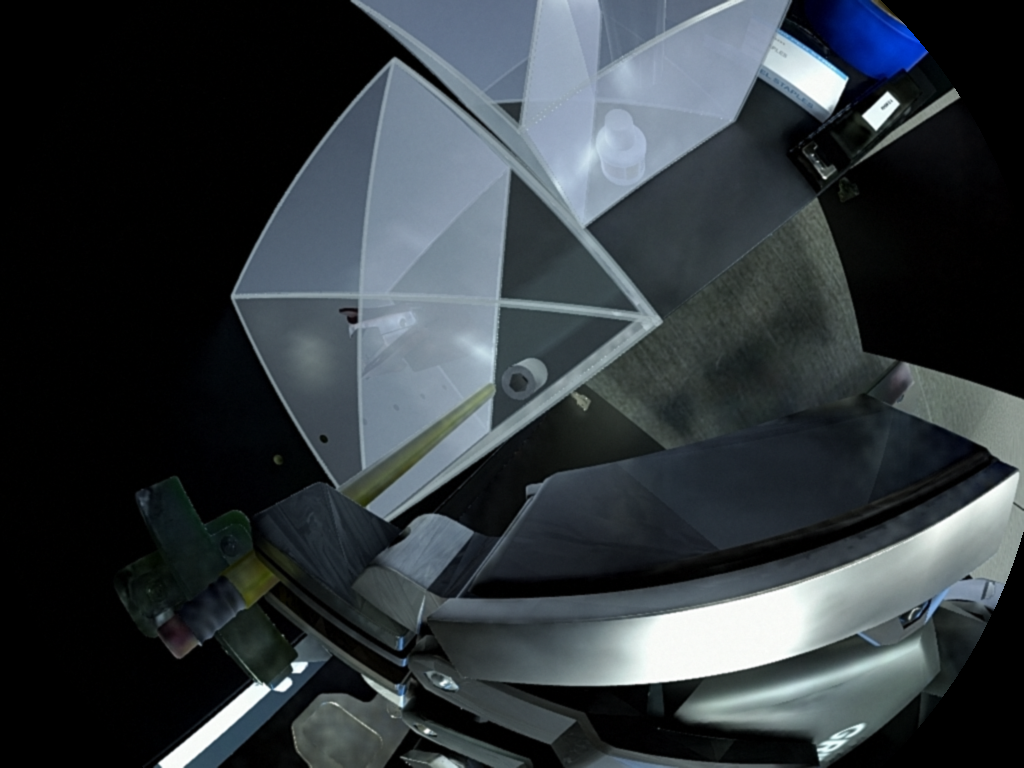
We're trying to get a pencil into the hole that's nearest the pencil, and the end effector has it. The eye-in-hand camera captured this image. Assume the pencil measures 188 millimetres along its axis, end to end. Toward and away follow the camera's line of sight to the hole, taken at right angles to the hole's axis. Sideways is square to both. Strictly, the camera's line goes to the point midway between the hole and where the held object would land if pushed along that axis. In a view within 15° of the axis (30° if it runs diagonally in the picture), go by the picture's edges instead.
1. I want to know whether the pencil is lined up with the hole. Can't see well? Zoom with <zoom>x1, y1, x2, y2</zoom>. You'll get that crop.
<zoom>430, 320, 530, 420</zoom>
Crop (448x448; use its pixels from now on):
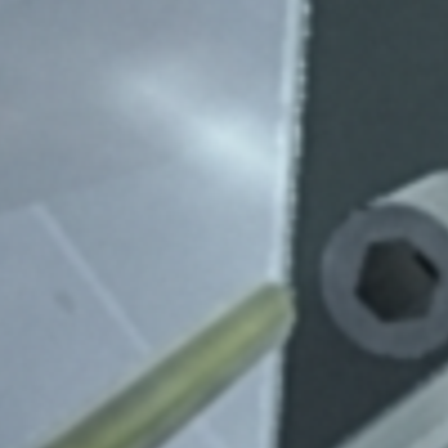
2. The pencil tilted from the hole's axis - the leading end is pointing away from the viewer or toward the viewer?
Away
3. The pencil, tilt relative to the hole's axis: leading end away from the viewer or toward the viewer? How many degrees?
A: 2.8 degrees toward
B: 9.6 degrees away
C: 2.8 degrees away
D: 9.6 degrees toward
C
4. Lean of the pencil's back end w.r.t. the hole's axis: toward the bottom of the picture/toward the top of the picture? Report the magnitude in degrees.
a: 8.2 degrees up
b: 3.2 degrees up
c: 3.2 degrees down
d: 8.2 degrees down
c
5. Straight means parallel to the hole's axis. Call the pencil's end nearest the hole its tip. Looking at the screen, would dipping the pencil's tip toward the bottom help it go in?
Yes
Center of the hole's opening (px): (394, 281)
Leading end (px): (292, 290)
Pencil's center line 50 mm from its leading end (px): (145, 404)
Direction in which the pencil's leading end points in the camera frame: [0.25, -0.22, 0.94]
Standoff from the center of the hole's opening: 33.0 mm
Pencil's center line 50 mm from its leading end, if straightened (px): (111, 390)
